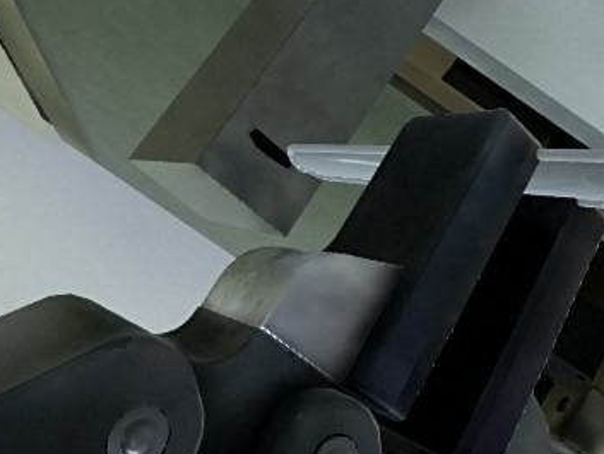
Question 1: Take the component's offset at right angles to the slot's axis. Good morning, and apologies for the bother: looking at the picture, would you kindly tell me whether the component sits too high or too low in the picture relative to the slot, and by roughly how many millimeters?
Too low, by 2.5 mm
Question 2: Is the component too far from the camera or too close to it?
Too far from the camera, by 2.3 mm.
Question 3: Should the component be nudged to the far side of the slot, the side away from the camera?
No
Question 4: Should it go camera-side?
Yes.
